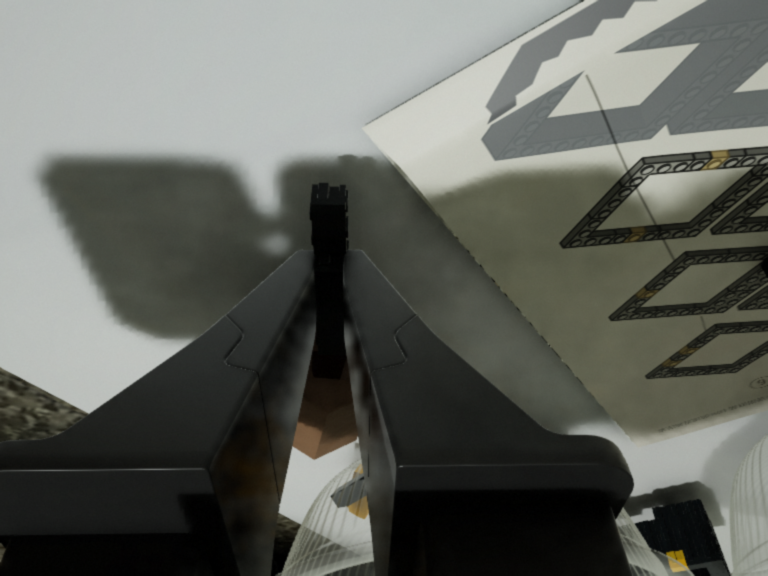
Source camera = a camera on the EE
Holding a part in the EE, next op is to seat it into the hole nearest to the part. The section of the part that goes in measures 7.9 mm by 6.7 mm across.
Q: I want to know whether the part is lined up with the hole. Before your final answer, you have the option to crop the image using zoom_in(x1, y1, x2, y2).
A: zoom_in(250, 230, 440, 420)
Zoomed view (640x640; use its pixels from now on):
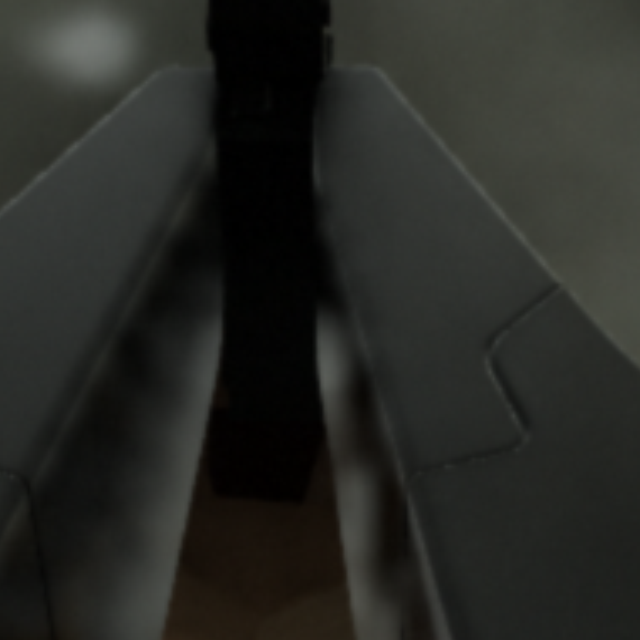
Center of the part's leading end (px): (280, 387)
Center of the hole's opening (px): (268, 455)
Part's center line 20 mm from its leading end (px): (272, 193)
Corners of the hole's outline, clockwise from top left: (211, 406), (328, 417), (327, 506), (206, 495)
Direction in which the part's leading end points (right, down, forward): [-0.03, 0.70, 0.71]
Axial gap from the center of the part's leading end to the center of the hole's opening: 6.5 mm
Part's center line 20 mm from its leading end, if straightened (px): (326, 214)
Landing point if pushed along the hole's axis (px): (267, 436)

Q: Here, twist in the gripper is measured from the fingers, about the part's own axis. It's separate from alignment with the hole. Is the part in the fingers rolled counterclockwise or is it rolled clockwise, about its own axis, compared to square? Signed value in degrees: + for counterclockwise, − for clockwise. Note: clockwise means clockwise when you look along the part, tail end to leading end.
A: 0

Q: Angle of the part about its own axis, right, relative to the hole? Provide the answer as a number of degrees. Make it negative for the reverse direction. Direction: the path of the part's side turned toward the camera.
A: -1

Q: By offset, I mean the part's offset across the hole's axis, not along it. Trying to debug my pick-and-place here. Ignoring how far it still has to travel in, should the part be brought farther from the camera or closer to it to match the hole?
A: Closer

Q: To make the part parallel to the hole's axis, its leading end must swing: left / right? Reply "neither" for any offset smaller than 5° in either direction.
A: Left

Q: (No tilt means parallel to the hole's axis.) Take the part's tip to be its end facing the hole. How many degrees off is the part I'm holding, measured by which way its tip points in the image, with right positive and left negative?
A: 11°

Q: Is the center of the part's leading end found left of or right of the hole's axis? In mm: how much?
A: 0.5 mm left

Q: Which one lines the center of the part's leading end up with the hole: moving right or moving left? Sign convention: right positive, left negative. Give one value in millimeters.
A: 0.5

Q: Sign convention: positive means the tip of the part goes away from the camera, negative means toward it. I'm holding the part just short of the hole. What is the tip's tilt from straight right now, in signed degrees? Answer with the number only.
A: -3

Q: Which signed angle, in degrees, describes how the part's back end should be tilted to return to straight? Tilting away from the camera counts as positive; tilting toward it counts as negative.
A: -3°
